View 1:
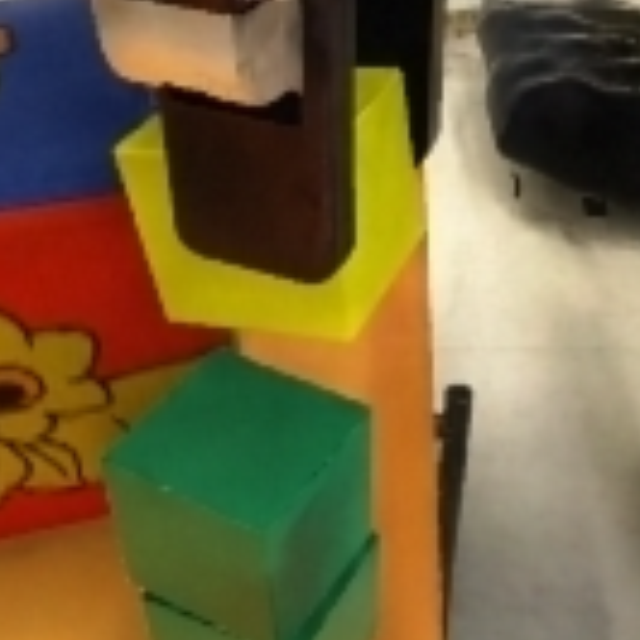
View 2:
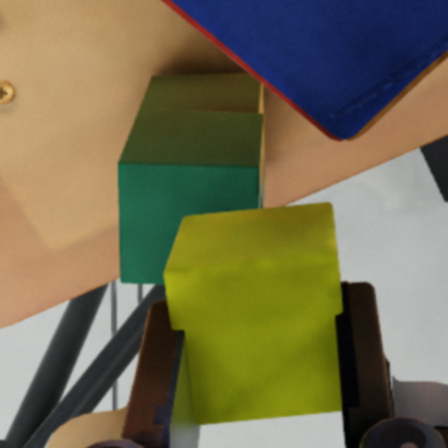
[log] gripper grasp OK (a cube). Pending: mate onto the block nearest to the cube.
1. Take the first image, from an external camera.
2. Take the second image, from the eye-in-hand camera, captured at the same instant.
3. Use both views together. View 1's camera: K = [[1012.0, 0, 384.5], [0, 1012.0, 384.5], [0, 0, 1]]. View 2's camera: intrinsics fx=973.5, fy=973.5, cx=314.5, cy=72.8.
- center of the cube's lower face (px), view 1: [300, 277]
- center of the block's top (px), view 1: [239, 429]
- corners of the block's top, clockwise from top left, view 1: [94, 455], [218, 342], [375, 405], [264, 536]
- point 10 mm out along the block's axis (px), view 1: [233, 378]
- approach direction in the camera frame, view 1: [-0.02, 0.75, 0.67]
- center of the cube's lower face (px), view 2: [265, 277]
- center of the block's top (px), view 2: [188, 227]
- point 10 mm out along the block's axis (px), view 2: [183, 252]
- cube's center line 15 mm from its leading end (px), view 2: [263, 311]
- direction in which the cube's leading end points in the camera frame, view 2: [-0.02, -0.21, 0.98]
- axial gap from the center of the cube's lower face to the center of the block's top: 17.2 mm
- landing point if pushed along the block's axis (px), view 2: [268, 232]
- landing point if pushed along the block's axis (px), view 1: [304, 366]
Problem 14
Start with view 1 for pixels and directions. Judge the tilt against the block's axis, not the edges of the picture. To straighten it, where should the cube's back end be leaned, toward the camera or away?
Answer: It should be leaned toward the camera.
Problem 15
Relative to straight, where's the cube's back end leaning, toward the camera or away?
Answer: It's leaning away from the camera.
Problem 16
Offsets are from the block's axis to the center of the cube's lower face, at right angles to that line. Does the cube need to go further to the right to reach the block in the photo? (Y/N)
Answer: N
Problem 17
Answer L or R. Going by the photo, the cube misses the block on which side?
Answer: R
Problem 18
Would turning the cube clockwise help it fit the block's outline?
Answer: Yes.
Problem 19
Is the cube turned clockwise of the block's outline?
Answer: No.
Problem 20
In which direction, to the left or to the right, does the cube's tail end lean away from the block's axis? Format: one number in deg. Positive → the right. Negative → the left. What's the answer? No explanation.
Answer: -7.4
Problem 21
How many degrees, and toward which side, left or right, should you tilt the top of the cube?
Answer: 7.4 degrees, right
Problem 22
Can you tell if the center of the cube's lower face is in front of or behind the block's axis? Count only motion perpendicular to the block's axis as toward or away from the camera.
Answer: behind
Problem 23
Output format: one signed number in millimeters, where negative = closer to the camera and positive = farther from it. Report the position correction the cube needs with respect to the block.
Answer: -13.1
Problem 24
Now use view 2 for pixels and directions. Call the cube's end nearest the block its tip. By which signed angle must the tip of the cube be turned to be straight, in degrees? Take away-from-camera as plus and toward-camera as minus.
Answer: -8.8°
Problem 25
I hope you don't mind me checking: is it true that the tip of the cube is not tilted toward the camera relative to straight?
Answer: Yes
